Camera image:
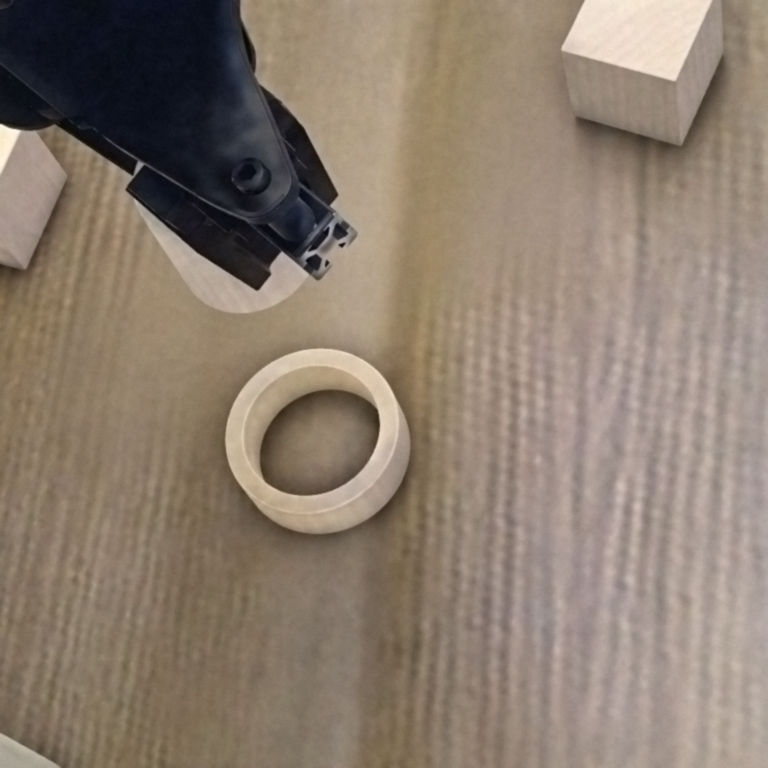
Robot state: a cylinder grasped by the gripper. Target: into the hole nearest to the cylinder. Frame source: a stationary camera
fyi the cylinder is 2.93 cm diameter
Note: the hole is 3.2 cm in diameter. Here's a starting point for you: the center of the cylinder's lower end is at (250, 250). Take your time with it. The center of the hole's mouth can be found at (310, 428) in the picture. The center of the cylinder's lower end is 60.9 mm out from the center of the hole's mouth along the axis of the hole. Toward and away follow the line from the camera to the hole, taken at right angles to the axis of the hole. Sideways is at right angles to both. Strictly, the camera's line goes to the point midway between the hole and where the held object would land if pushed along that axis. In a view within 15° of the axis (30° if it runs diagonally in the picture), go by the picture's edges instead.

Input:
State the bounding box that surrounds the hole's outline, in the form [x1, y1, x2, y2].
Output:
[242, 364, 379, 495]

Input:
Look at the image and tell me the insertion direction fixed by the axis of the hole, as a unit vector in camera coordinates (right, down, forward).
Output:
[0.20, 0.40, 0.90]

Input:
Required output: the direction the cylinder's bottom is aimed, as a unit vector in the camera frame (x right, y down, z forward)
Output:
[0.21, 0.42, 0.88]

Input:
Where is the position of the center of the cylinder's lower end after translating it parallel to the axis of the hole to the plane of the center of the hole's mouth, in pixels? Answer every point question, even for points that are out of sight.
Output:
(319, 370)

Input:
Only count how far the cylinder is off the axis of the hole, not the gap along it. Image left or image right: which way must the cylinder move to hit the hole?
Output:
Image left

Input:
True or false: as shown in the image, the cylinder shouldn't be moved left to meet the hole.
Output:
False

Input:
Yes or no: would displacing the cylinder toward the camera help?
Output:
Yes

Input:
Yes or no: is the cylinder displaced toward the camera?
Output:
No
